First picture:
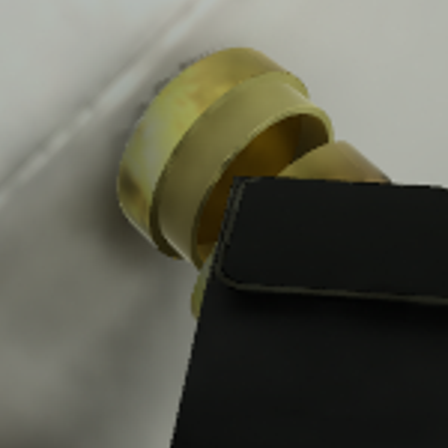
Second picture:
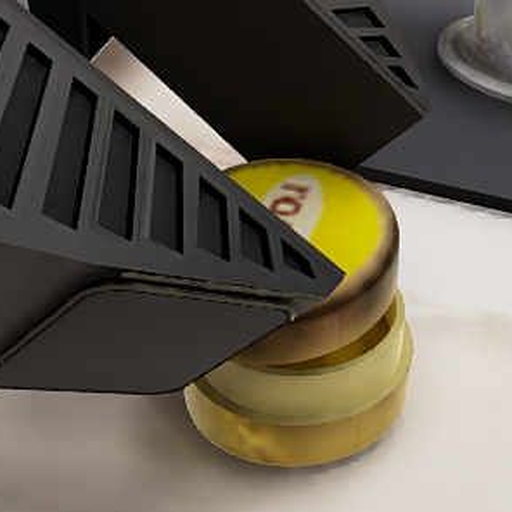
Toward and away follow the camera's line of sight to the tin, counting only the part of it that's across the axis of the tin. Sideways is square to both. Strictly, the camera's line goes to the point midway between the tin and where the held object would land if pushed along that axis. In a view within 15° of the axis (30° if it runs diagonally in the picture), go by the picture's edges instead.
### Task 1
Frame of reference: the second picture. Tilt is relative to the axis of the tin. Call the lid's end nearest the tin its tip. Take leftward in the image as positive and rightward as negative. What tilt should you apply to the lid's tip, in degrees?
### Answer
4°
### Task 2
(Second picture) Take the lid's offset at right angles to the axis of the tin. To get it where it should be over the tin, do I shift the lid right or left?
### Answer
right
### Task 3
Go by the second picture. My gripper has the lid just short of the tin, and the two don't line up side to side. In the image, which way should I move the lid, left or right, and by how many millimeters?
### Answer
Right, 3.0 mm
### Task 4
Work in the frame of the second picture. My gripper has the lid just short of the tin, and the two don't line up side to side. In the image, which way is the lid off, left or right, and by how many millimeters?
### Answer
Left, 3.0 mm
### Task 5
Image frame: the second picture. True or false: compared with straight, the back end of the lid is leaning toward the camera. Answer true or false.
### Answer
true
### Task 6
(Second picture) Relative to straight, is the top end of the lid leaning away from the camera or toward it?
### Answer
It leans 7 degrees toward the camera.
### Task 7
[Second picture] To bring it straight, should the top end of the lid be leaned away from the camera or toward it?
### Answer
Lean it 7 degrees away from the camera.
